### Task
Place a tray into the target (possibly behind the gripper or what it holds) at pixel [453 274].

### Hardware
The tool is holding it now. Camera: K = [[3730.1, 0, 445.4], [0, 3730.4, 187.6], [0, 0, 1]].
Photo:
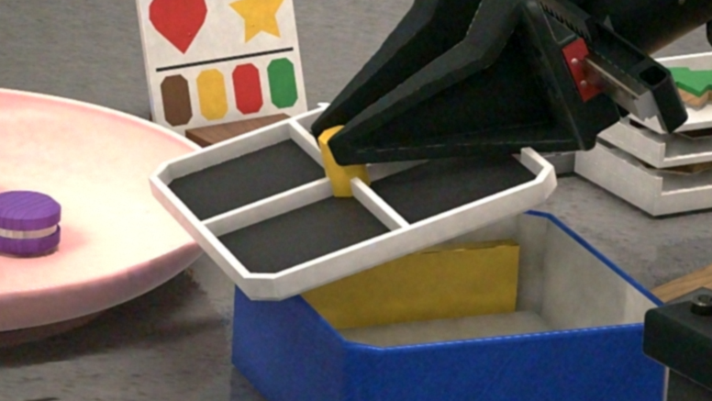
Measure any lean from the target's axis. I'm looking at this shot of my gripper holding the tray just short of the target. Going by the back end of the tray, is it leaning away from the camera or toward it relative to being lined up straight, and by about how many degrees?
Toward the camera, 7.4°

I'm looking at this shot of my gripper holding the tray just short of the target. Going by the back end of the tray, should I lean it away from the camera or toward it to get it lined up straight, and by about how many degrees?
Away from the camera, 7.4°

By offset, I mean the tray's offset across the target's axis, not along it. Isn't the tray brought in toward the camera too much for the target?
No

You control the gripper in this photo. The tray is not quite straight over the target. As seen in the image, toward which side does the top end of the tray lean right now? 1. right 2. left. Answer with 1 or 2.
2

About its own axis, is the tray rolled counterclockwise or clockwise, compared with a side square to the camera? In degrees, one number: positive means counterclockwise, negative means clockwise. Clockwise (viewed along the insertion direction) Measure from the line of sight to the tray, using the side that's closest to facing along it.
16.6
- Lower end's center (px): (351, 195)
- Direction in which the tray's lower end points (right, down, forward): [0.18, 0.88, 0.43]
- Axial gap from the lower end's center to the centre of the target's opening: 21.2 mm
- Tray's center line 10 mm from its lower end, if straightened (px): (353, 167)
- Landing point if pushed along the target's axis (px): (348, 254)
